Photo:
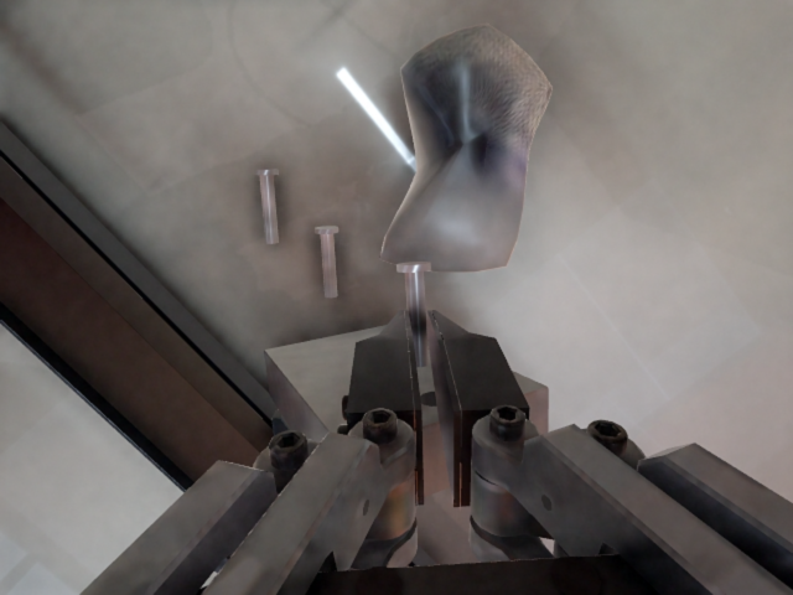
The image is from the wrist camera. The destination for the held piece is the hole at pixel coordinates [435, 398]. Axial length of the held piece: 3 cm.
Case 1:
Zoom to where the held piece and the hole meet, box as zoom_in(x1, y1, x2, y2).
zoom_in(350, 250, 560, 460)
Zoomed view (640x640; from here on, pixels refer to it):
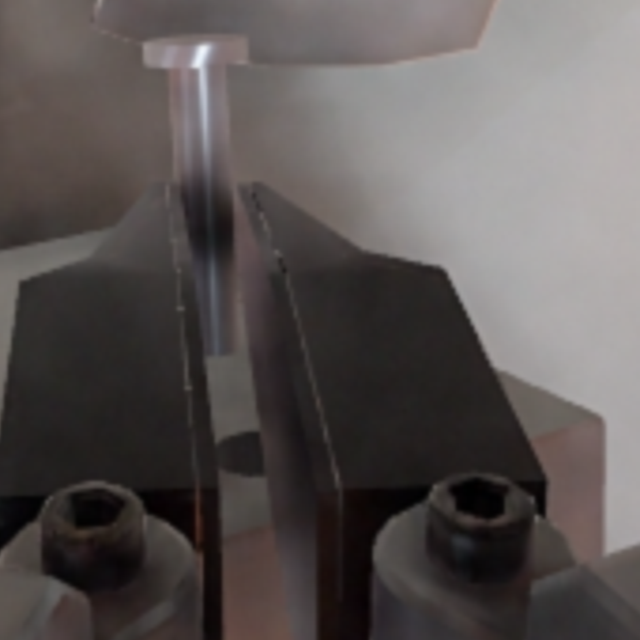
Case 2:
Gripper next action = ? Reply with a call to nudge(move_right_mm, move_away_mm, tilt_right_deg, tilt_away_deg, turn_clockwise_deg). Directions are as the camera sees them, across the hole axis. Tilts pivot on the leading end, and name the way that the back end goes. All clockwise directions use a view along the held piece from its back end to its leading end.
nudge(3.9, -9.5, 0, -3, 0)
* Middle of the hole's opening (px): (261, 452)
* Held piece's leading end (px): (214, 348)
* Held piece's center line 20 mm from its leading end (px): (201, 145)
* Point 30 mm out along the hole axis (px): (245, 132)
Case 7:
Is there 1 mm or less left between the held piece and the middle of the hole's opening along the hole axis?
No
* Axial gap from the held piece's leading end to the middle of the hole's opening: 6.7 mm
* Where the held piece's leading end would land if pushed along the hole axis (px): (218, 412)
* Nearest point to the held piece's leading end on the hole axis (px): (258, 383)
